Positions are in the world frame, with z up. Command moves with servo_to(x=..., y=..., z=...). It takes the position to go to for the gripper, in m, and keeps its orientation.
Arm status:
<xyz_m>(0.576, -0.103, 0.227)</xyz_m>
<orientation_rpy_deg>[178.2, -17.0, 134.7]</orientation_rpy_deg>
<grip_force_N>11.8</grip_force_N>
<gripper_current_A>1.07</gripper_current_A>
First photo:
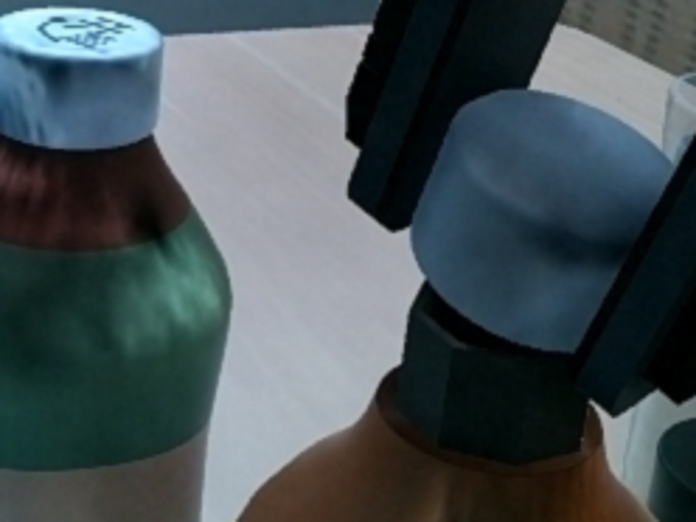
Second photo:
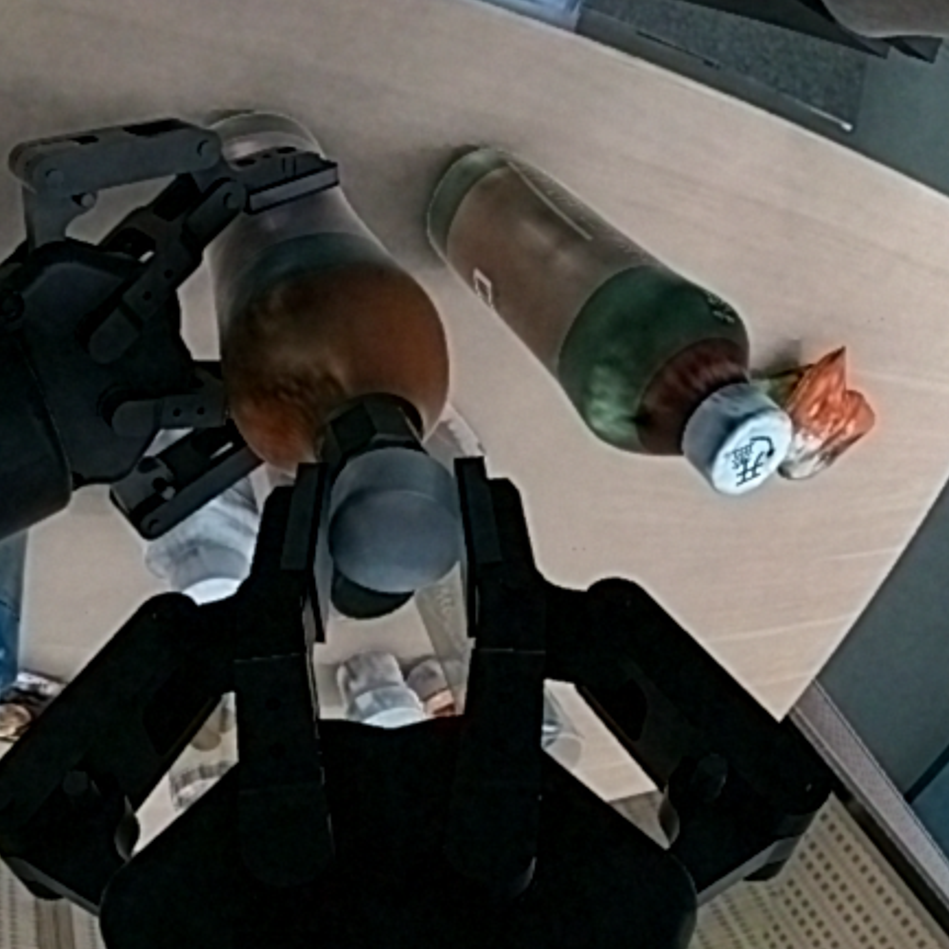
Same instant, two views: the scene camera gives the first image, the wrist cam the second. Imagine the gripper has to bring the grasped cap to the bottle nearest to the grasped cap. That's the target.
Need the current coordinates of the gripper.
(0.576, -0.103, 0.227)

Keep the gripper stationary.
servo_to(x=0.576, y=-0.103, z=0.227)
